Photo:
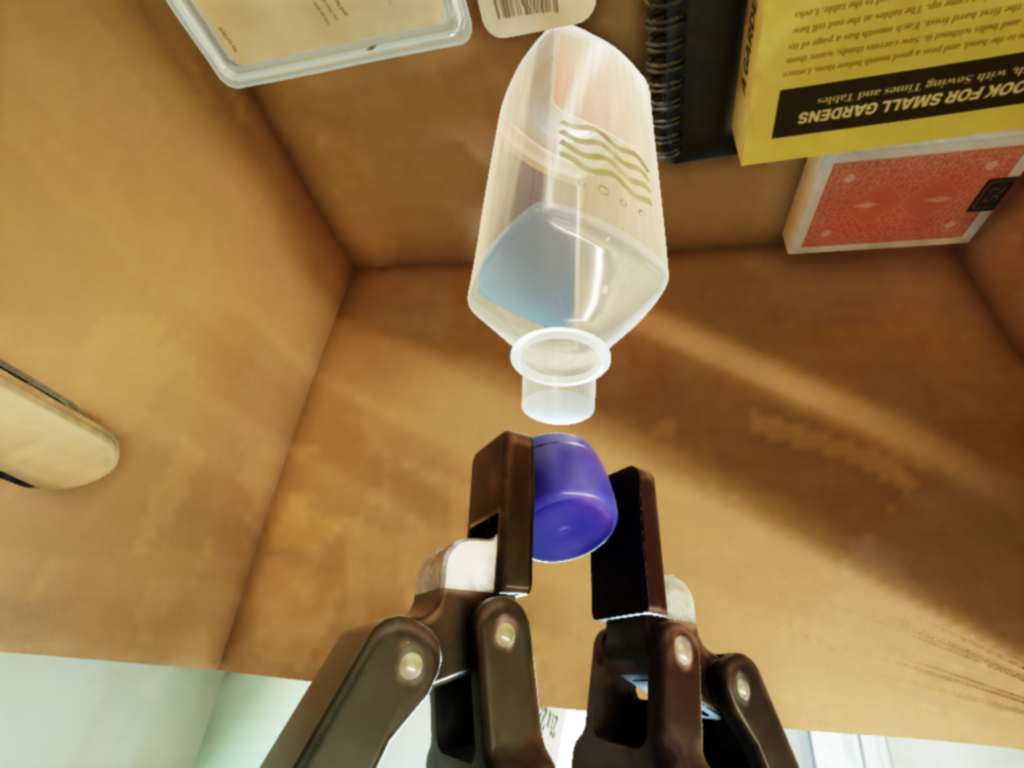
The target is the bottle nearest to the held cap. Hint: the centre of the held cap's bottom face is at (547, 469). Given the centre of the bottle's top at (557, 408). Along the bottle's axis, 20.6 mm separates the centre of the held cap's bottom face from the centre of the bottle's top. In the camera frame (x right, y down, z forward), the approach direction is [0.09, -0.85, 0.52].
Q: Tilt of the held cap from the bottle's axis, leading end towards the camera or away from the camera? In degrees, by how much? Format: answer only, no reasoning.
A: away, 22°
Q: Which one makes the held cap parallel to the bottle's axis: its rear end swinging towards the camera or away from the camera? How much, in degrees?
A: away, 22°
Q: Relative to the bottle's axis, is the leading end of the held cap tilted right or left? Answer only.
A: left
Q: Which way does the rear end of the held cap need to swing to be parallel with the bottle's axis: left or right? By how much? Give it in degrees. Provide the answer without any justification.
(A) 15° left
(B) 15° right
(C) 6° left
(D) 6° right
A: A
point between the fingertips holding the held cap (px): (566, 459)
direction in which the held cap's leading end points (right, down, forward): [-0.16, -0.58, 0.80]
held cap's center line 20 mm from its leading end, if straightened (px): (543, 539)
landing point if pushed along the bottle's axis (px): (550, 408)
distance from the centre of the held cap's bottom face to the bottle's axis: 2 mm
